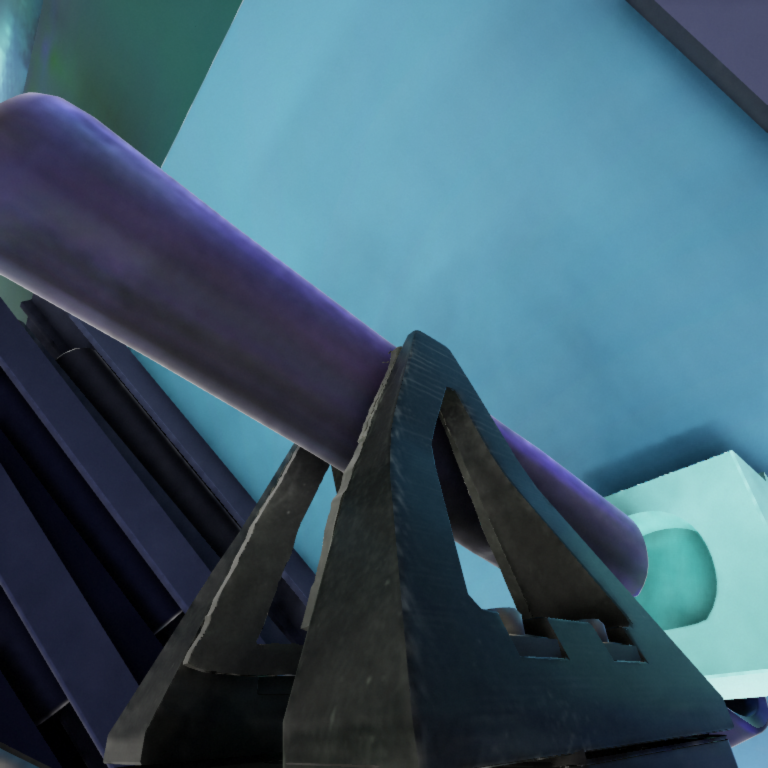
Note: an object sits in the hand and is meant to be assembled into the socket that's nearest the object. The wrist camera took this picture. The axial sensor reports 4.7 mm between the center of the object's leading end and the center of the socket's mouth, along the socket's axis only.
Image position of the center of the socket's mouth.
(646, 572)
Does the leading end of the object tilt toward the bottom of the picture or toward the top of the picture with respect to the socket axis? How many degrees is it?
3° down
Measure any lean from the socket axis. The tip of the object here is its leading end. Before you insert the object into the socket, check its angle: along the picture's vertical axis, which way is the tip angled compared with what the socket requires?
Down
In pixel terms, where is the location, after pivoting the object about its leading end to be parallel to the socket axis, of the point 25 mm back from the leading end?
(548, 533)
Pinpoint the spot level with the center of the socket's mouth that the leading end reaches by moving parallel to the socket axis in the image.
(606, 566)
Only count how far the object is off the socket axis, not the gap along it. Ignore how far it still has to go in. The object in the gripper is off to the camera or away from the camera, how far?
Away from the camera, 12 mm.
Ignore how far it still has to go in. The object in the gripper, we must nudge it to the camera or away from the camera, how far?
To the camera, 12 mm.
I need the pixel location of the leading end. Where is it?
(597, 561)
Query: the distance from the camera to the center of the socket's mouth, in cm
17.4 cm
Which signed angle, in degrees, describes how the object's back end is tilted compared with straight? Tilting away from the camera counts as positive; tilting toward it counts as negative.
+3°
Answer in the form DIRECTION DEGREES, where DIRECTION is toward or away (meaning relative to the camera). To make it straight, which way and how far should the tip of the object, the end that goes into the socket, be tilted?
away 3
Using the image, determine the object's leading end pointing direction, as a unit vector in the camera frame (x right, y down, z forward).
[0.76, 0.53, 0.38]
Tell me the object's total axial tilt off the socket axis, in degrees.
4
